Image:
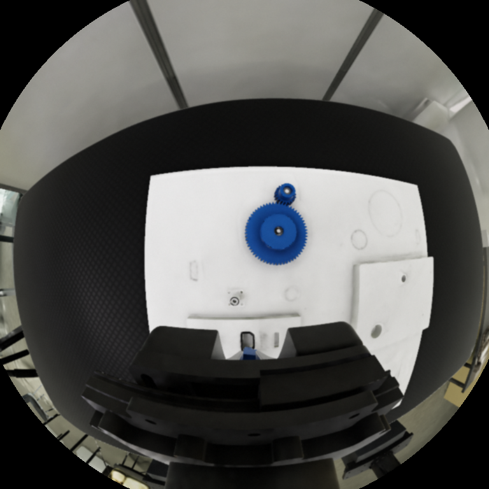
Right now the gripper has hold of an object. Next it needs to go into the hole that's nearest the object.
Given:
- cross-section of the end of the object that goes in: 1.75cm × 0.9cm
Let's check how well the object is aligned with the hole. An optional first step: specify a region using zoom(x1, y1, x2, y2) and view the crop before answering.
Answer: zoom(200, 310, 300, 410)
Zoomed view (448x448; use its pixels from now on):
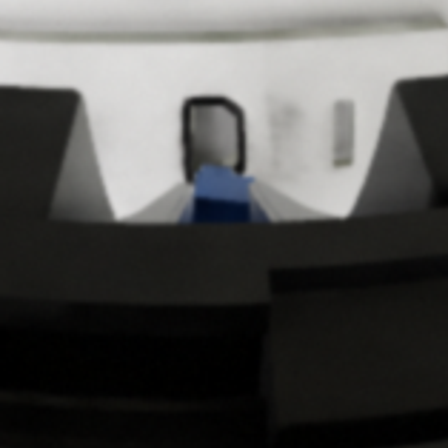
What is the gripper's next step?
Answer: Tilt the object's rear end 7.5 degrees away from the camera, pivoting on its leading end. Turn it 8.6 degrees counterclockwise, as seen from its rear end. Shift the object 7 mm toward the camera. Then guide it straight in.
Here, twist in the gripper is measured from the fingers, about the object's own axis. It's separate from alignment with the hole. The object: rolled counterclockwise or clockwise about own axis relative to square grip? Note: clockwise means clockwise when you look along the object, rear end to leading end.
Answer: clockwise
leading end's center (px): [217, 202]
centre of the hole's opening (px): [215, 142]
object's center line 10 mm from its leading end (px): [218, 220]
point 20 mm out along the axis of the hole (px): [215, 181]
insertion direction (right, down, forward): [0.01, 0.09, 1.00]
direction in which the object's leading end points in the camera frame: [0.01, 0.22, 0.98]
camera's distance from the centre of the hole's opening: 19.5 cm
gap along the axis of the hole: 17 mm
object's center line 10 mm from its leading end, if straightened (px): [218, 225]
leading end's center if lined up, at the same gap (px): [215, 174]
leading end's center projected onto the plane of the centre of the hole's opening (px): [217, 168]
